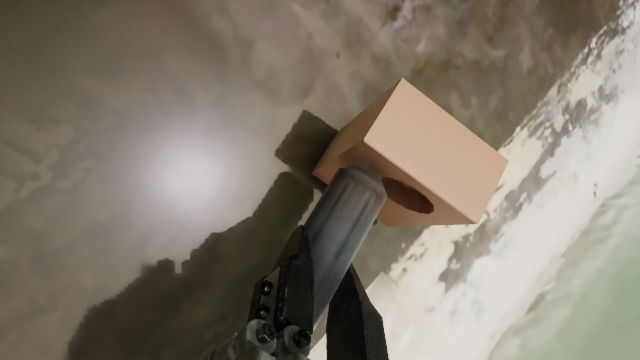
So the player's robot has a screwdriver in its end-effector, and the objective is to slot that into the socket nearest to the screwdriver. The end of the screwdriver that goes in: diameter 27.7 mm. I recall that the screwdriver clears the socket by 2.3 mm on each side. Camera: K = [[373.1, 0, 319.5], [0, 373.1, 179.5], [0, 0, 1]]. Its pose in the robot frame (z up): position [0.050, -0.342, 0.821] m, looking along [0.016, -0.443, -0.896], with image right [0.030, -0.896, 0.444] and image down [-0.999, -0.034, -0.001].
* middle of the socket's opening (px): (403, 195)
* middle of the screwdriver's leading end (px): (366, 177)
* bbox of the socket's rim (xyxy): [374, 176, 434, 213]
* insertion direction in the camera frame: [0.52, -0.81, 0.26]
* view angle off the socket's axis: 71°
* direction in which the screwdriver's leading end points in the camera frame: [0.52, -0.81, 0.26]
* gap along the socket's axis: 0.0026 m
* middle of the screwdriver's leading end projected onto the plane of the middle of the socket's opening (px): (368, 172)
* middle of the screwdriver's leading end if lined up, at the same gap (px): (400, 199)
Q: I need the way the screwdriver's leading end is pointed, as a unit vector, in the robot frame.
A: [0.83, -0.56, 0.00]
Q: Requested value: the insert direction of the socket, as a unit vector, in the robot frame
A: [0.83, -0.56, 0.00]
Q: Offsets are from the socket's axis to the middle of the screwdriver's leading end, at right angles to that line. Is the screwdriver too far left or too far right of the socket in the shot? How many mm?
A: Left, 19.9 mm
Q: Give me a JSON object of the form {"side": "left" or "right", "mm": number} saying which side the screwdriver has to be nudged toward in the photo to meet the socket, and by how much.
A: {"side": "right", "mm": 19.9}
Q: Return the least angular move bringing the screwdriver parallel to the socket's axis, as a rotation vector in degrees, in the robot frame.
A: [0, 0, 0]
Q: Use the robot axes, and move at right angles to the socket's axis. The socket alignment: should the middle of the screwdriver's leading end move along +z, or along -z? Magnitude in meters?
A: +z, 0.0069 m
